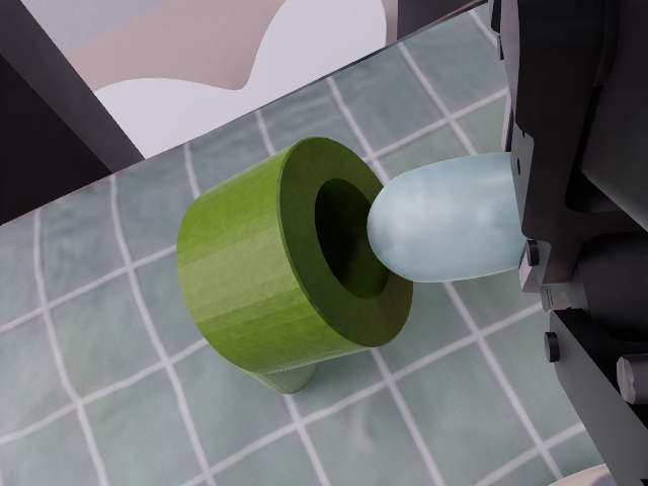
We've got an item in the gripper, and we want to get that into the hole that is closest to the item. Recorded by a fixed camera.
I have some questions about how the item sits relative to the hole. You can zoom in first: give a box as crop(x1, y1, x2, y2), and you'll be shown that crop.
crop(280, 120, 560, 400)
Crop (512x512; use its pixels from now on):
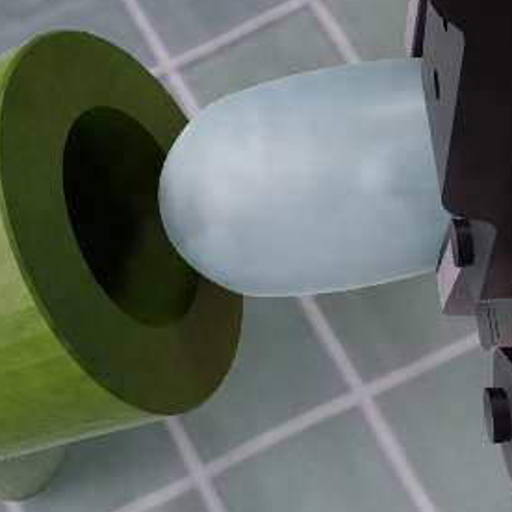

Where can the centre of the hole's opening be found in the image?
[135, 214]

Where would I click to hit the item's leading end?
[165, 210]

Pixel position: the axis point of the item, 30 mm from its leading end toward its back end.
[360, 174]

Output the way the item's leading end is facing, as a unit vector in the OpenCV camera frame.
[-0.89, 0.16, 0.43]

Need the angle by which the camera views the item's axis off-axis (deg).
69.0°

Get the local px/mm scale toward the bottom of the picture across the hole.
6.5

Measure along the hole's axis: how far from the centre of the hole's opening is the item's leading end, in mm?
4.1 mm

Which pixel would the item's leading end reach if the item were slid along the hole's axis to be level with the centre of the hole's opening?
[143, 218]

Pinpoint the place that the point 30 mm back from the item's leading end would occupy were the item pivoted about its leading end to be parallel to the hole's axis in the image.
[341, 142]

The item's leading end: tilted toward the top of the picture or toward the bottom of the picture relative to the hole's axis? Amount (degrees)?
Up, 10.0°

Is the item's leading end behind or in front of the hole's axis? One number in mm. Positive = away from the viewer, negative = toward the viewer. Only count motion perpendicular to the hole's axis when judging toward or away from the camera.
+2.0

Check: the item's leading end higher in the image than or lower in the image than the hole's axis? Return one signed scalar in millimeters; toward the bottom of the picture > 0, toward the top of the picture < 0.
+1.0

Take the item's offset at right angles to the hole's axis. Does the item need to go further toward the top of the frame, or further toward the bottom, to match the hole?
Further toward the top

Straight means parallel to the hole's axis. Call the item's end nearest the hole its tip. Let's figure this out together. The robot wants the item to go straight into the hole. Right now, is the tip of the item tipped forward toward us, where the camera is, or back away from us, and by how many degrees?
Forward toward us, 8.8 degrees.

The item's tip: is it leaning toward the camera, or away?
toward

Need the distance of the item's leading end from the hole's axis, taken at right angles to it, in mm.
2.2 mm
